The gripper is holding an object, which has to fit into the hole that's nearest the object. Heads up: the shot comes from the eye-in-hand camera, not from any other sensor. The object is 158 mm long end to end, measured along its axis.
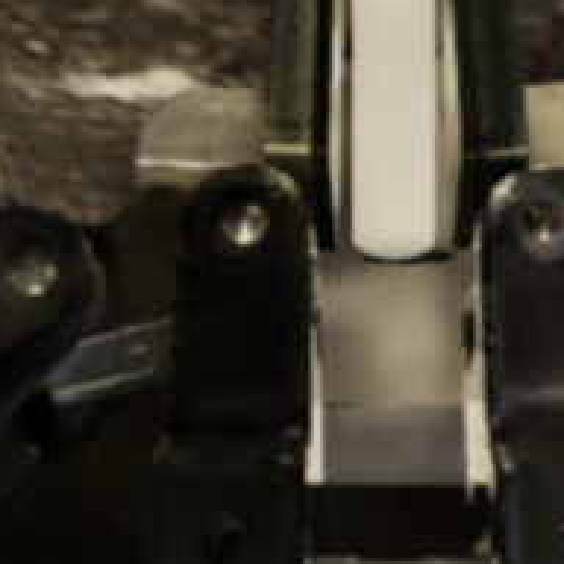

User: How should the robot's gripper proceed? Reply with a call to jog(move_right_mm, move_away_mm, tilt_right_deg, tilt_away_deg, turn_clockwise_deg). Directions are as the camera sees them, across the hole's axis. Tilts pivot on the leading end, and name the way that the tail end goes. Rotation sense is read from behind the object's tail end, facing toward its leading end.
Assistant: jog(2.1, -0.4, -2, 9, 0)
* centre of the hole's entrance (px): [407, 258]
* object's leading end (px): [394, 255]
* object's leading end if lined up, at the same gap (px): [407, 255]
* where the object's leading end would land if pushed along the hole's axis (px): [394, 257]
